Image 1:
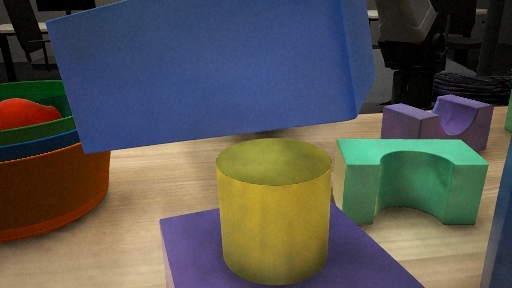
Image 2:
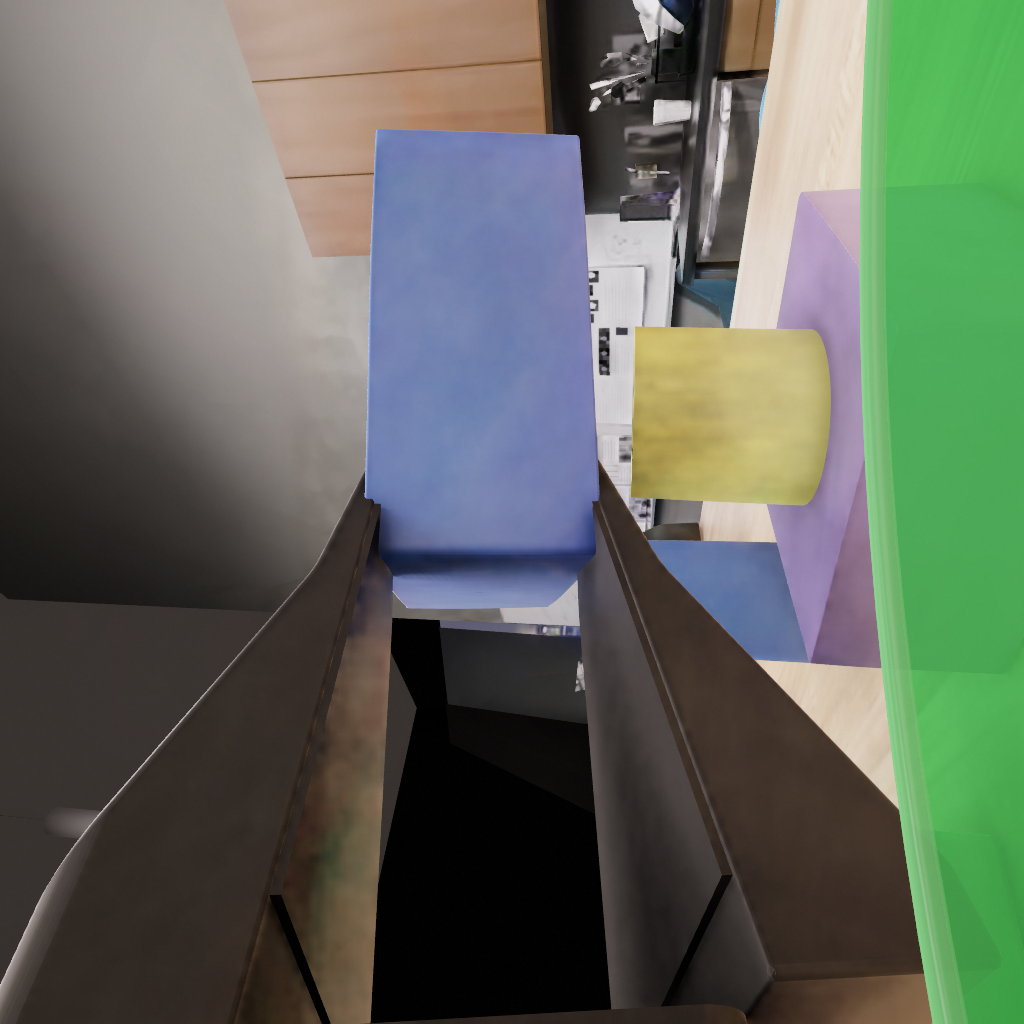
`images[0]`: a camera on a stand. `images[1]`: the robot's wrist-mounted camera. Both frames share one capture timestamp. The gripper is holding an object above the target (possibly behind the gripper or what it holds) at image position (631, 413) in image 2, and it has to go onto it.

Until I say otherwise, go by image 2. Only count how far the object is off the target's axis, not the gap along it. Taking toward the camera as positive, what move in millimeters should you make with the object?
-9.0 mm
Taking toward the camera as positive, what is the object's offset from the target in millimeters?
9.0 mm
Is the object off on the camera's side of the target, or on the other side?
the camera's side
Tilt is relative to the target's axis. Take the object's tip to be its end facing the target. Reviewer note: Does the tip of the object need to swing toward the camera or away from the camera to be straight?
The tip needs to swing 13° toward the camera.
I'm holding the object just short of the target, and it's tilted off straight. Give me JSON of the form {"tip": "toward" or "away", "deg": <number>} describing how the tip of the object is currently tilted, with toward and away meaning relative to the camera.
{"tip": "away", "deg": 13}
